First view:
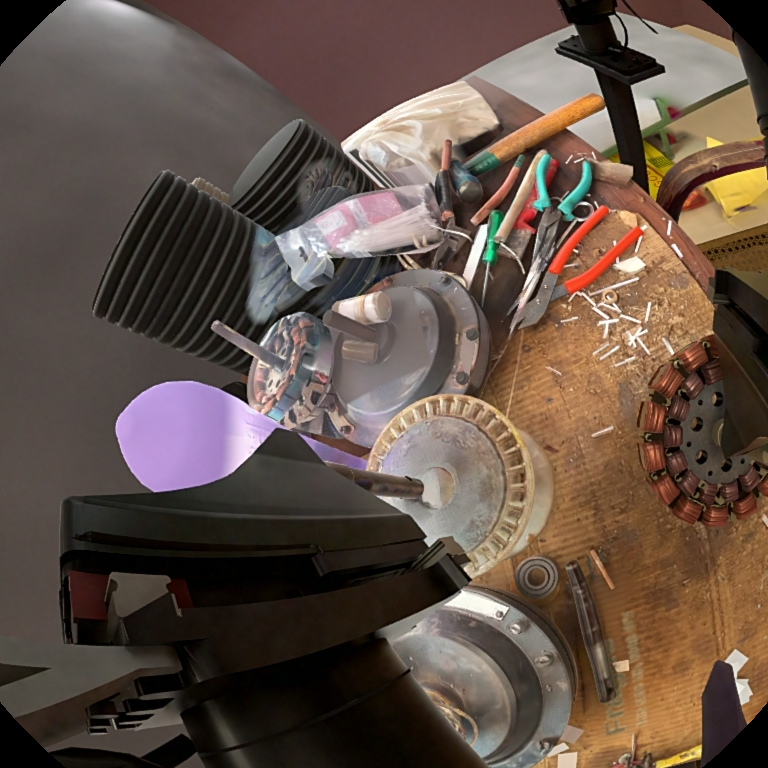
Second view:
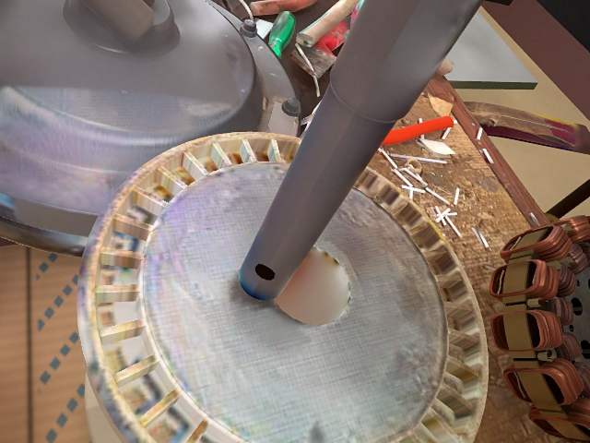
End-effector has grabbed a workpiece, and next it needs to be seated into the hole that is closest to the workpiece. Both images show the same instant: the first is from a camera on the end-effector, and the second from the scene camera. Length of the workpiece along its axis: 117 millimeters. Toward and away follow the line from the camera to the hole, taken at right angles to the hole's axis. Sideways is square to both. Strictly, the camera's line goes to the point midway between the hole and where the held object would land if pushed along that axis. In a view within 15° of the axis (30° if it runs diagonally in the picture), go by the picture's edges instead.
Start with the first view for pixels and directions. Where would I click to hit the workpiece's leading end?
[415, 488]

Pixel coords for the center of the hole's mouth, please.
[435, 487]

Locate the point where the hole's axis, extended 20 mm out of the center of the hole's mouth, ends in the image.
[419, 485]

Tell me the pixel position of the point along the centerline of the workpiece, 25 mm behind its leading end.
[393, 486]

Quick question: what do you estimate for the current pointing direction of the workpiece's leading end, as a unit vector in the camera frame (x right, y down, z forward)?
[0.62, 0.30, 0.72]

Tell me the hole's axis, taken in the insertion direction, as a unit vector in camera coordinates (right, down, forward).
[0.61, 0.29, 0.73]

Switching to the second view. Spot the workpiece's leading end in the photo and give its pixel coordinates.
[261, 279]

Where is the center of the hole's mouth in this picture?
[309, 282]

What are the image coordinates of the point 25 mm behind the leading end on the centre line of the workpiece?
[289, 230]

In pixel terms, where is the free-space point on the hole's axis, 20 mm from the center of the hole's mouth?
[336, 247]

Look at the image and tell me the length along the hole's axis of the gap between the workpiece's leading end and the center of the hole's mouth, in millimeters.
0.2

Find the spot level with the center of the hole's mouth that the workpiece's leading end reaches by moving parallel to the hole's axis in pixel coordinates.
[261, 279]

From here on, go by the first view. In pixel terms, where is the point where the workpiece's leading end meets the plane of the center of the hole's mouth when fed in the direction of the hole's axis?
[415, 488]

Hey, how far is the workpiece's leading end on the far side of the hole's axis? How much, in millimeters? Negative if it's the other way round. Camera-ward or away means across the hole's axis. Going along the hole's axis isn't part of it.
15.1

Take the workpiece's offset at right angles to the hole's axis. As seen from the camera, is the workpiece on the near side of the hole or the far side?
far

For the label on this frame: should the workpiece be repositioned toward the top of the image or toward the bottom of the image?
Top

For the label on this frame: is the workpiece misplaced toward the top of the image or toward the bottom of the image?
Bottom
